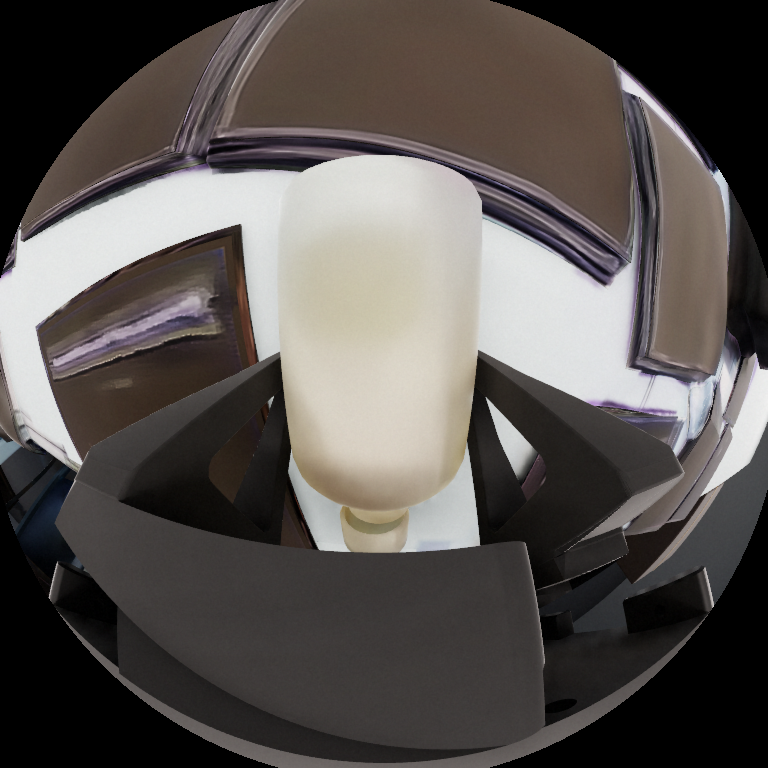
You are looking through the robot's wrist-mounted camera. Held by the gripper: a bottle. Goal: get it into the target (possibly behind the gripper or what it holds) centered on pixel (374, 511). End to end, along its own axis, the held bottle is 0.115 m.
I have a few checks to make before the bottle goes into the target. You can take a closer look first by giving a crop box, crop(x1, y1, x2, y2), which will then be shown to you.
crop(200, 230, 530, 560)
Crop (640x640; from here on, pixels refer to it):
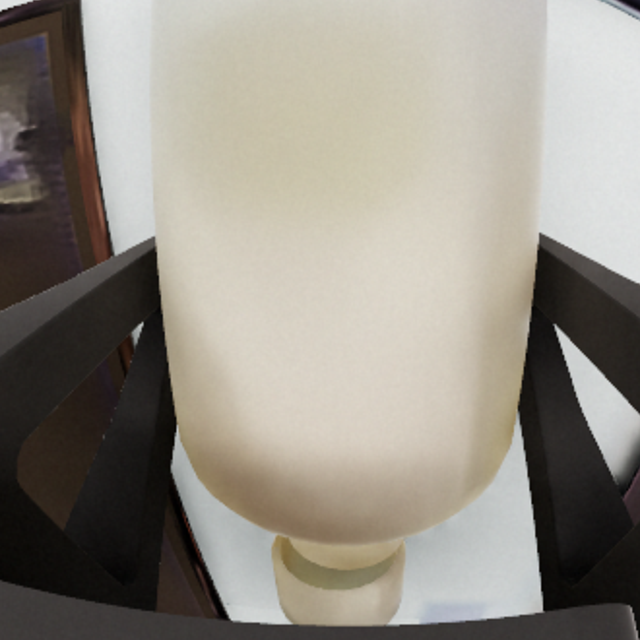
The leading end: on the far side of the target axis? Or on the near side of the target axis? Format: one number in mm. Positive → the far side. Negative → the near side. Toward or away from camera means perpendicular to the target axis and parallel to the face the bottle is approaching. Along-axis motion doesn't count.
0
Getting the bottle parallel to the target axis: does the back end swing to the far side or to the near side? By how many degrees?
near side, 1 degree
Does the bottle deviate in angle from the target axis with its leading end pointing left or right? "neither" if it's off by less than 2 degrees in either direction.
neither
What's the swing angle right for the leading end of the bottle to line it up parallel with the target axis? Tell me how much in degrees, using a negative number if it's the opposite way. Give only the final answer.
1
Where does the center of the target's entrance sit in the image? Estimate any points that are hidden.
(338, 545)
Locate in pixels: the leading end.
(346, 526)
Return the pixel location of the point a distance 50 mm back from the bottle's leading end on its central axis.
(346, 314)
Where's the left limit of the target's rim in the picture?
(279, 545)
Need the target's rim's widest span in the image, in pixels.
118 px
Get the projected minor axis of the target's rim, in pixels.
84 px
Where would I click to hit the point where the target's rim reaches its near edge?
(339, 590)
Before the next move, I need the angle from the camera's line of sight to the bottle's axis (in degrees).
45 degrees
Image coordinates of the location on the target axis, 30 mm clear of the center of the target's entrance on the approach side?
(335, 440)
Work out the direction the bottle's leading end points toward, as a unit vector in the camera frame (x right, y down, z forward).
[-0.01, 0.94, 0.34]
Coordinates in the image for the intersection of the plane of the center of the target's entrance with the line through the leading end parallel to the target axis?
(346, 544)
